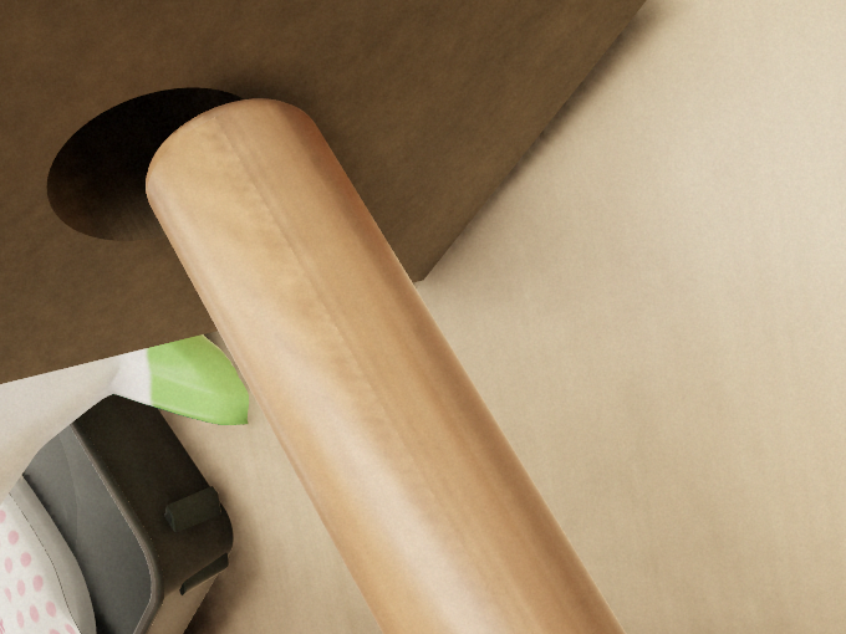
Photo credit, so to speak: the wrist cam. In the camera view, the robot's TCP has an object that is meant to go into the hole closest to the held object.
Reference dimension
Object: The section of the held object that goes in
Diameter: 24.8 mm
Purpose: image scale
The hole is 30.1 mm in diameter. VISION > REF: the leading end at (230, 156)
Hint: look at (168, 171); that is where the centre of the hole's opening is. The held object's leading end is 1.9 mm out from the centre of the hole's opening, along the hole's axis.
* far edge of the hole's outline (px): (201, 223)
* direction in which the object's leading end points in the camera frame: [-0.51, -0.84, 0.18]
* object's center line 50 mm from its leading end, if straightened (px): (409, 468)
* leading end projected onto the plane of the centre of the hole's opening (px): (224, 146)
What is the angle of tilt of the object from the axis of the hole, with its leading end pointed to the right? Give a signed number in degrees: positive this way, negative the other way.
-0.1
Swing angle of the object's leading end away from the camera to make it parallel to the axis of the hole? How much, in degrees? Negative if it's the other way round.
1.2
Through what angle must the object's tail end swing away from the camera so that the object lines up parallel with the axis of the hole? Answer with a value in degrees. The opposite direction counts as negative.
-1.2
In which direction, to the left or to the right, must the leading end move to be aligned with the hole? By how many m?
left, 0.0083 m
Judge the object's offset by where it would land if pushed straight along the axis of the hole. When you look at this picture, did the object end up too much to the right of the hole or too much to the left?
right
